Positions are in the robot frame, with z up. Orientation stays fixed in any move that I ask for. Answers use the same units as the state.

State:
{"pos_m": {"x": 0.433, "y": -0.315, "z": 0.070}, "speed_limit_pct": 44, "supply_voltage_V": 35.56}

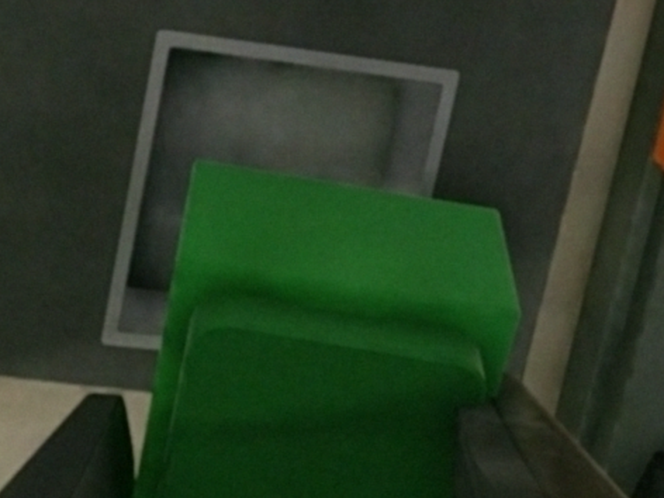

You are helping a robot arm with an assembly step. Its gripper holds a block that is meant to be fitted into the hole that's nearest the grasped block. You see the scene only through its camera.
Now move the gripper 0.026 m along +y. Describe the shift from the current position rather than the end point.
{"x": 0.000, "y": 0.026, "z": 0.000}
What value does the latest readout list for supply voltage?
35.56 V
